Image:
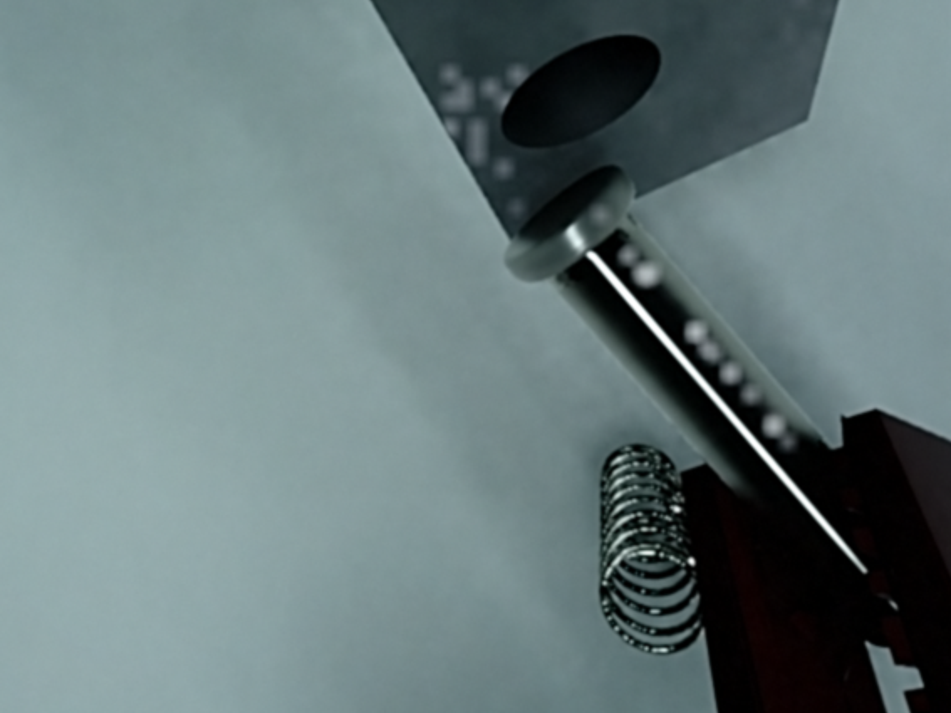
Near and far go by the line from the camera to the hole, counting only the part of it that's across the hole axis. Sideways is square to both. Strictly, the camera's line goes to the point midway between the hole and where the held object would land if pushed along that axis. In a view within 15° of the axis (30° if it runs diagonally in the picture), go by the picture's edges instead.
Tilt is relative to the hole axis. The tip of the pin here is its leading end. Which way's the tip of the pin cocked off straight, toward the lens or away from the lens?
Toward
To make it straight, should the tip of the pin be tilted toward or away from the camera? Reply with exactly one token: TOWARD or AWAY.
AWAY
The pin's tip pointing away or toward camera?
toward
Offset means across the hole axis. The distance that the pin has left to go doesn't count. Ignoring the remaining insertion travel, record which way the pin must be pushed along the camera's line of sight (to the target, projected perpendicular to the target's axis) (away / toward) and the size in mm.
Toward, 7 mm
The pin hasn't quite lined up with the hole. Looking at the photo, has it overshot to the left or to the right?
It has overshot to the left.
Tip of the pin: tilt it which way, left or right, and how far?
13° to the right
